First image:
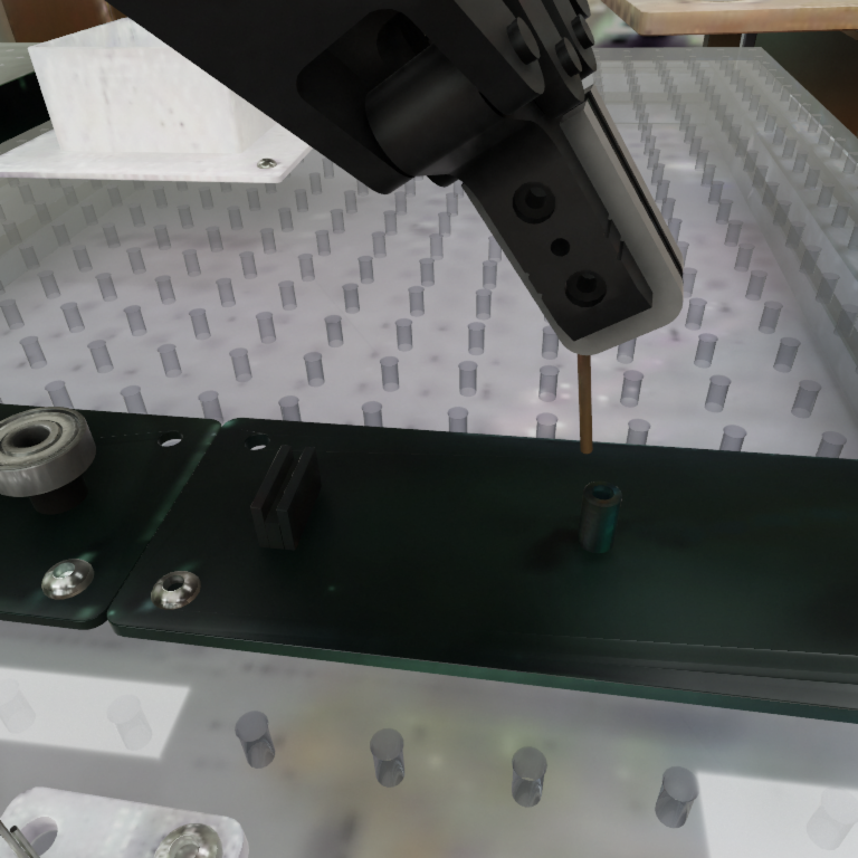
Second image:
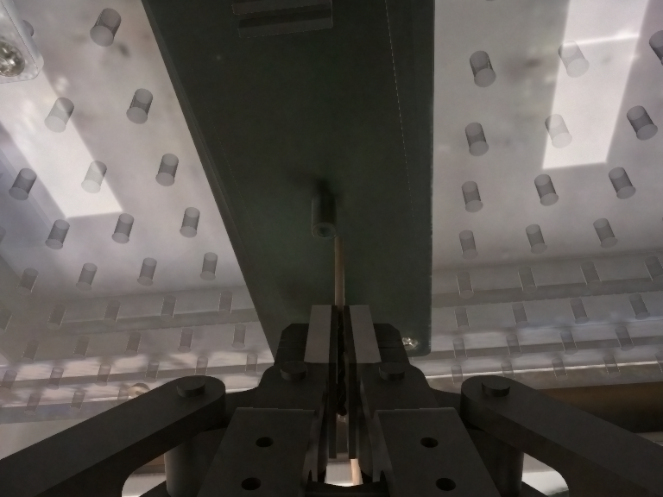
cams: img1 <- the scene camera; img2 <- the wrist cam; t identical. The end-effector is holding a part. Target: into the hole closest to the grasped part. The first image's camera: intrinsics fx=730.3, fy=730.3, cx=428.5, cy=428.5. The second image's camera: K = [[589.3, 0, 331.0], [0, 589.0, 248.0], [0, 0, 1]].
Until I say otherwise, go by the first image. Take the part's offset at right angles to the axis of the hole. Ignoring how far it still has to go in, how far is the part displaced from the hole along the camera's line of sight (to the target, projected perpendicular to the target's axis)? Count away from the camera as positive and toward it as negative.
+4 mm
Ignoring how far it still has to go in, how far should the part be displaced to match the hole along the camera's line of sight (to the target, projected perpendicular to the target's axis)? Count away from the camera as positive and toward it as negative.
-4 mm
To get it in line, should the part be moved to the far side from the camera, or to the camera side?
To the camera side, 4 mm.
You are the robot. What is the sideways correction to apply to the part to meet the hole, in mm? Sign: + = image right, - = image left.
+4 mm
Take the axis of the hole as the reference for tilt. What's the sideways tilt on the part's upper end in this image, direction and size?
Left, 7°
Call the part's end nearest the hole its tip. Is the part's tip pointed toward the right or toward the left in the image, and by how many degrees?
Toward the right, 7°
